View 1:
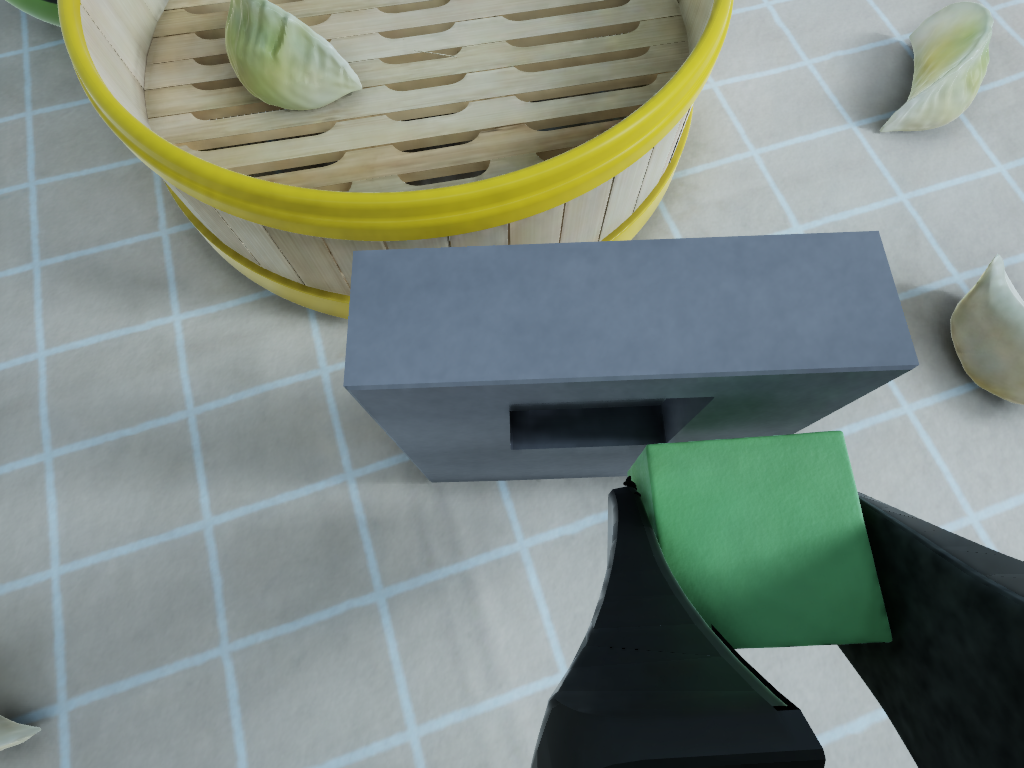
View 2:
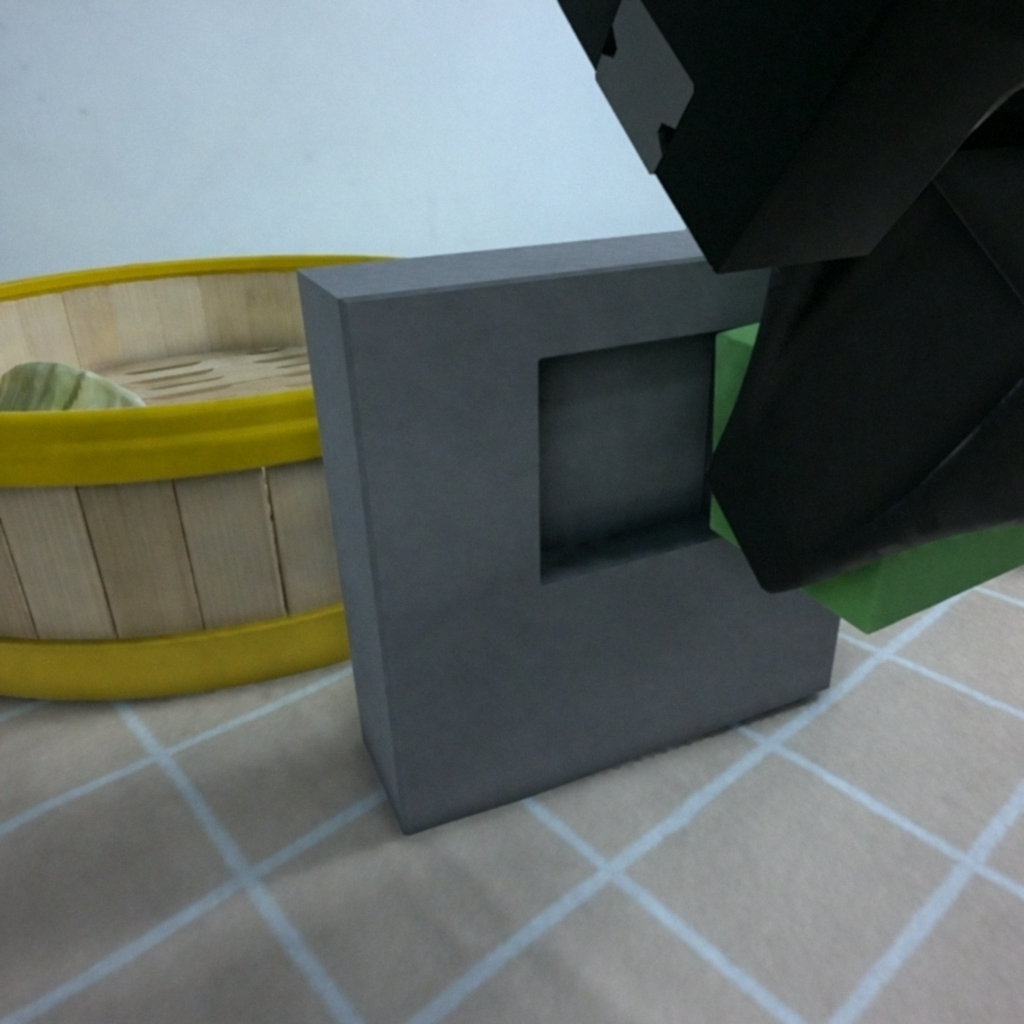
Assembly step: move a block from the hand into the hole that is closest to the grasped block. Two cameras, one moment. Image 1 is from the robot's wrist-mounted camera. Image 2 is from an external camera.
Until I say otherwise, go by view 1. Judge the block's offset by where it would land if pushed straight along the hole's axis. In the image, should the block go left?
Yes
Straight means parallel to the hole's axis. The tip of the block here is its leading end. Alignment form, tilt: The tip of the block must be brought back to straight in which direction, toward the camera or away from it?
The tip must be brought back 2° away from the camera.
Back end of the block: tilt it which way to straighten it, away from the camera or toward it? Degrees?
Toward the camera, 2°
